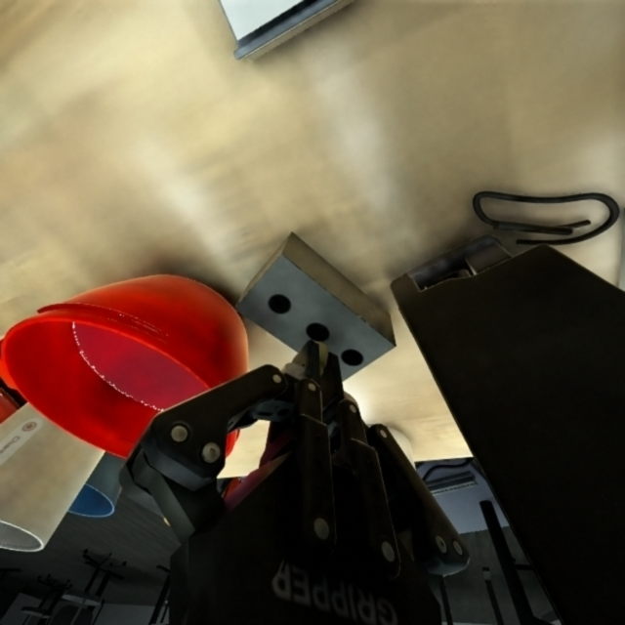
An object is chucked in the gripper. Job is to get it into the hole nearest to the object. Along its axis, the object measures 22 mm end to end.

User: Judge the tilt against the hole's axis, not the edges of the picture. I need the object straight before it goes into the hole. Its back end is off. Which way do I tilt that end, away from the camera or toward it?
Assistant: Toward the camera.
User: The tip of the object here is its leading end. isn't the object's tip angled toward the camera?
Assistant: yes
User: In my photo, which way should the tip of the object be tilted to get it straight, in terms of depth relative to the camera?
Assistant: Away from the camera
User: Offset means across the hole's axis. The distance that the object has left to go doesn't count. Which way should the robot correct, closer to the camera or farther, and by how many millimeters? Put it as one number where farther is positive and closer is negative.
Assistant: -6.8 mm
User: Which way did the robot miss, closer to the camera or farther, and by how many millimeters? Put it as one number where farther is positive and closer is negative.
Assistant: +6.8 mm
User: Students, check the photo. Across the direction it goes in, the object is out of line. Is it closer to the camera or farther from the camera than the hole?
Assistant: Farther
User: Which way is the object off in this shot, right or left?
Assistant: It's off to the right.
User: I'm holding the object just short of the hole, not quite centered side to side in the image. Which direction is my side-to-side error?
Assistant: Rightward.
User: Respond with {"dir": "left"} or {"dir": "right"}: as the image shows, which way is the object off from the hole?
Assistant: {"dir": "right"}
